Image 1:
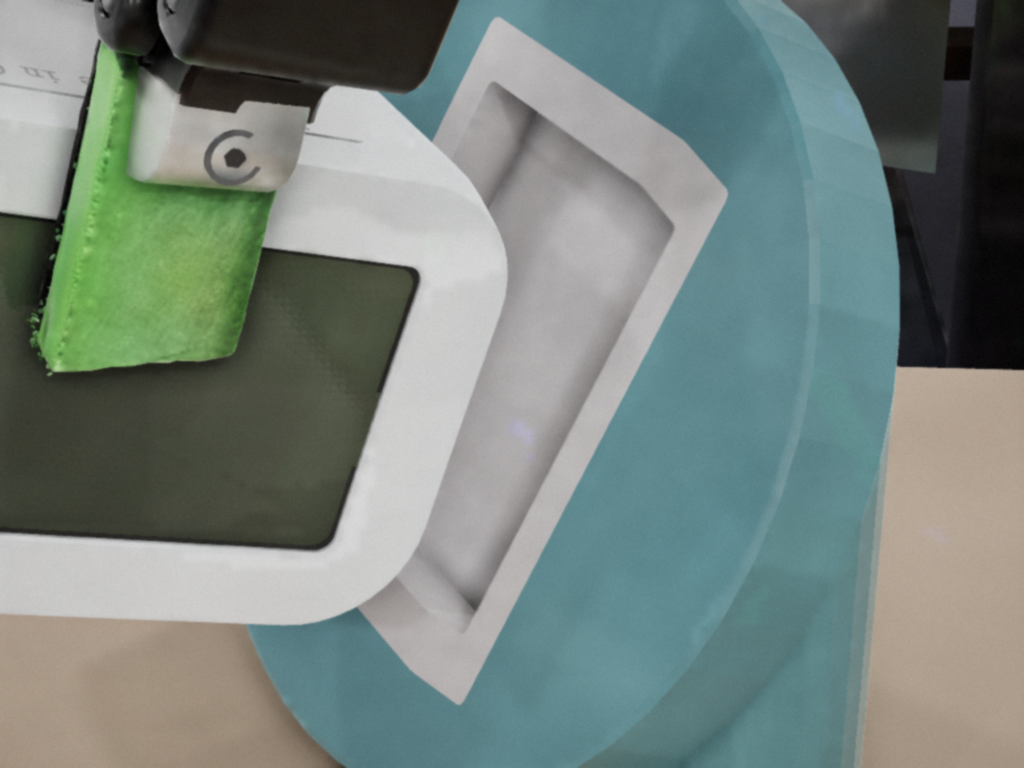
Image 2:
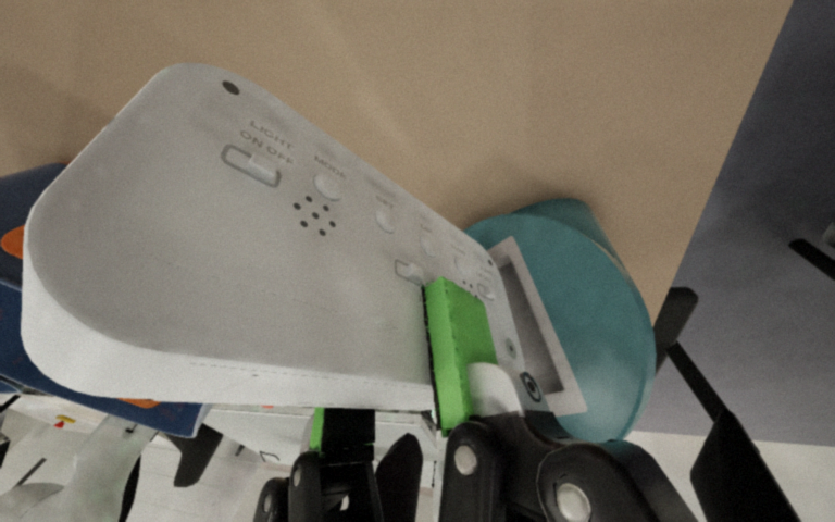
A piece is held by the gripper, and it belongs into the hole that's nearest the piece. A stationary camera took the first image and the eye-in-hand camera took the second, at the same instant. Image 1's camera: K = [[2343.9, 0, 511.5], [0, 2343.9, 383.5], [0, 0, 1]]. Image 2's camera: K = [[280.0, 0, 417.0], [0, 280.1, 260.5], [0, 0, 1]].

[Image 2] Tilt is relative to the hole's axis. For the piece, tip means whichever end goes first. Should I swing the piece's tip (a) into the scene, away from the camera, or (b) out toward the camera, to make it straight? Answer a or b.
b

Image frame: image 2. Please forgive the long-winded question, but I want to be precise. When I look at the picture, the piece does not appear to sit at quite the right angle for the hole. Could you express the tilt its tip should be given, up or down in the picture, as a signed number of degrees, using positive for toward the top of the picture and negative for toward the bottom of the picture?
+11°

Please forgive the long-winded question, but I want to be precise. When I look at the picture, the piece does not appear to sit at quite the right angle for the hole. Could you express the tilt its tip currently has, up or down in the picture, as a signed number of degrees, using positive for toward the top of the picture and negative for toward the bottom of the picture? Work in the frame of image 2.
-11°

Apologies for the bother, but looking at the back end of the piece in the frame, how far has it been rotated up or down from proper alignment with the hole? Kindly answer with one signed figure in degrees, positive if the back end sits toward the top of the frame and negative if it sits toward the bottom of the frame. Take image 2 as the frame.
+11°

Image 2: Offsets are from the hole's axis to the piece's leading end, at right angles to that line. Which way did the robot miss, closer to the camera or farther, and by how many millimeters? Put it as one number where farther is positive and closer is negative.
+2 mm

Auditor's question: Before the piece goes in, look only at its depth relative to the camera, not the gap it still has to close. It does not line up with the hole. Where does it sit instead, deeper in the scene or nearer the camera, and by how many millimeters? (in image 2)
Deeper in the scene, 2 mm

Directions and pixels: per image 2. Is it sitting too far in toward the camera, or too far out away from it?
Too far out away from it
